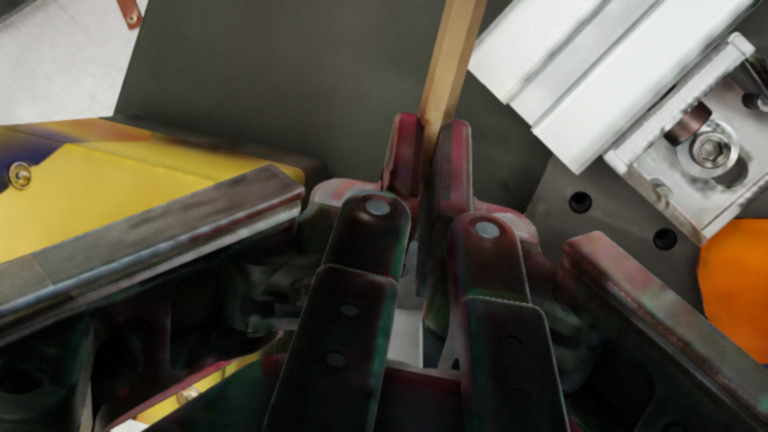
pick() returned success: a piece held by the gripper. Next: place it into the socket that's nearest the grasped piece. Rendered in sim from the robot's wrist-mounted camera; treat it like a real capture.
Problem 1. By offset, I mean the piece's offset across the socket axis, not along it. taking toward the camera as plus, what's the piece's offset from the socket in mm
-8.6 mm

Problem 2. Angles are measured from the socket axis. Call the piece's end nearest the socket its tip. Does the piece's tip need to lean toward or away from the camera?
It needs to lean toward the camera.

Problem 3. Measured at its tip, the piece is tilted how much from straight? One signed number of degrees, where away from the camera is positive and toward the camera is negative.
+16°
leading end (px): [402, 234]
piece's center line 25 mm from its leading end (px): [424, 156]
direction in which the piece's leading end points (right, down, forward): [-0.17, 0.71, 0.69]
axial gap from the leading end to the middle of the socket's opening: 4.7 mm
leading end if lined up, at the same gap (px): [398, 252]
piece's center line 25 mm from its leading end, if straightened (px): [427, 141]
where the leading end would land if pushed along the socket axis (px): [398, 251]
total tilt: 16 degrees
